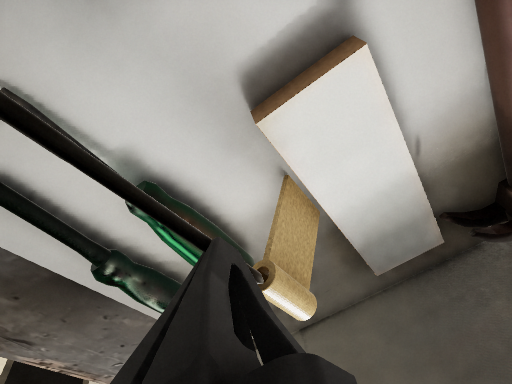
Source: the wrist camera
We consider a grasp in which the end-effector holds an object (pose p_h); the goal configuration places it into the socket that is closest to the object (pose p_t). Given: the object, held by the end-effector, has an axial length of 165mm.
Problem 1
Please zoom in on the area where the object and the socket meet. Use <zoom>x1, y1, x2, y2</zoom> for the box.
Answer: <zoom>210, 230, 310, 330</zoom>
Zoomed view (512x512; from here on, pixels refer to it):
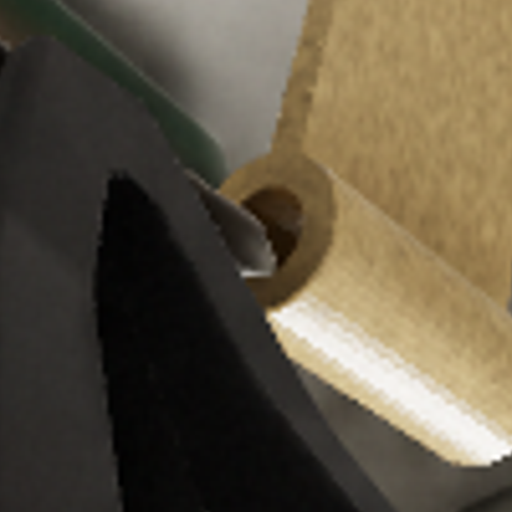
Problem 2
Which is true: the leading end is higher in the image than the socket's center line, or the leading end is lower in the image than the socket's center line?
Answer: lower
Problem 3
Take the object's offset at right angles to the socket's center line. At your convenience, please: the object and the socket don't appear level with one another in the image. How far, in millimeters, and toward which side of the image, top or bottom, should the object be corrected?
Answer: Toward the top, 2.6 mm
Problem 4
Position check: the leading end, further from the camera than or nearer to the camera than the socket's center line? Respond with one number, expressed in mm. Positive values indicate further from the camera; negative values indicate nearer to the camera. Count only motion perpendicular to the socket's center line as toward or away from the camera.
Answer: -4.6
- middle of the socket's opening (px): [263, 231]
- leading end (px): [268, 267]
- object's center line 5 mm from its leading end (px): [235, 245]
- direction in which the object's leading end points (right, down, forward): [0.64, 0.58, 0.51]
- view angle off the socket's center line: 43 degrees
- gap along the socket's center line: 1.4 mm
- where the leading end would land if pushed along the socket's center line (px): [276, 272]
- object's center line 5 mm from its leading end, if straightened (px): [239, 246]
